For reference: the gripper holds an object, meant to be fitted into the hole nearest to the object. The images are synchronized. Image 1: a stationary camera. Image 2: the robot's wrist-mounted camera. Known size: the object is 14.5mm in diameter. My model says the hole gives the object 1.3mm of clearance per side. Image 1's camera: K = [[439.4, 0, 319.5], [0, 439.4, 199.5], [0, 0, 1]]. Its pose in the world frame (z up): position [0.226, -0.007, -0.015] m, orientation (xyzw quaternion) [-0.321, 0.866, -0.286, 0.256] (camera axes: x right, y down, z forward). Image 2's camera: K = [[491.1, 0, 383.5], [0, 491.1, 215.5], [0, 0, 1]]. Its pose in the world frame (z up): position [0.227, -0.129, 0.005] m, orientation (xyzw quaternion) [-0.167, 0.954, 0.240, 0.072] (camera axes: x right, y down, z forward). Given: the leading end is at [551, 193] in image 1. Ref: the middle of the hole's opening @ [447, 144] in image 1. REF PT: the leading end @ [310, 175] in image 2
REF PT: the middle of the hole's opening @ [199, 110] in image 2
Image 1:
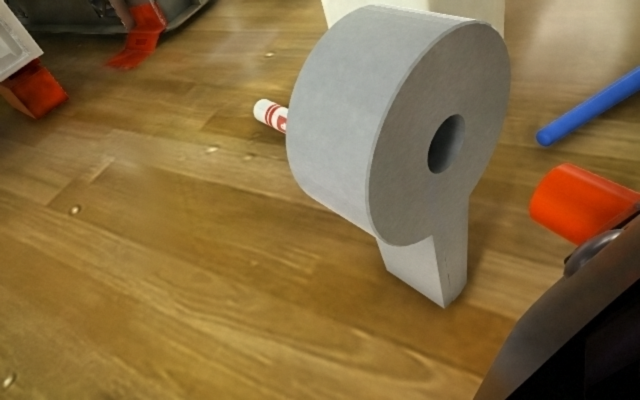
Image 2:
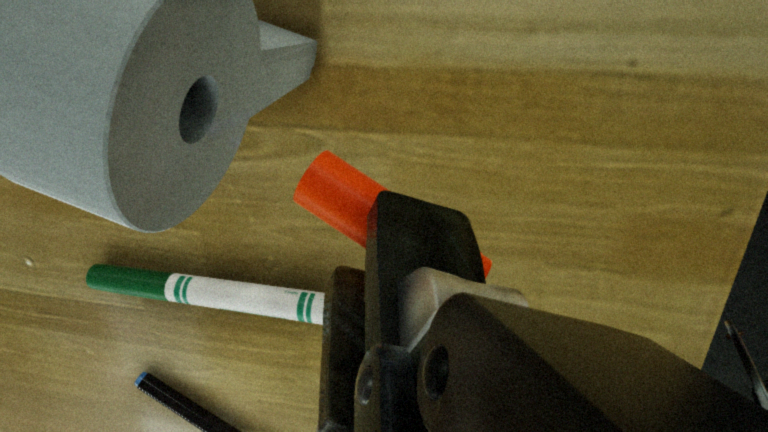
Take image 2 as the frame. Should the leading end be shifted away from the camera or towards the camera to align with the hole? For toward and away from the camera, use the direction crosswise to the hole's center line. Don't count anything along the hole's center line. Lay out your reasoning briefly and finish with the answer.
Image 2: leading end at [310, 175], hole at [199, 110]
Image 1: leading end at [551, 193], hole at [447, 144]
Let g be the gap along the axis, d the offset away from image 2's camera, and s the offset downward in image 2
s ≈ 5.3 mm
In image 2 it looks 27.3 mm out along the axis: 0.9 g + 0.44 d - 0.01 s = 27.3
In image 1 it looks 1.5 mm across the axis (down is positive): 0.92 d + 0.38 s = 1.5
Solving: g = 30.7 mm, d = -0.6 mm
=> away
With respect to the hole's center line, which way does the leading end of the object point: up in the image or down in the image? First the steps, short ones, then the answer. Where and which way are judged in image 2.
Leading end at [310, 175]
10 mm back along its center line: [346, 198]
If it were straight, that would be at [350, 190]
The difference has a component of 9.3 px down in the image
At about 4.27 px/mm, that's 9.3 / 4.27 = 2.2 mm
Its rear end leans asin(2.2 / 10) = 13° that way, so its leading end points up in the image
=> up
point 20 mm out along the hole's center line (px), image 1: [516, 171]
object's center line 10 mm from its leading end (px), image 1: [595, 214]
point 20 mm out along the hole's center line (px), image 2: [276, 138]
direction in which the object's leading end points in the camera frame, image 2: [-0.83, -0.55, 0.05]
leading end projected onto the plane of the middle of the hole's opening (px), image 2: [191, 130]
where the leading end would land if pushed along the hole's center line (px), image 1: [436, 146]
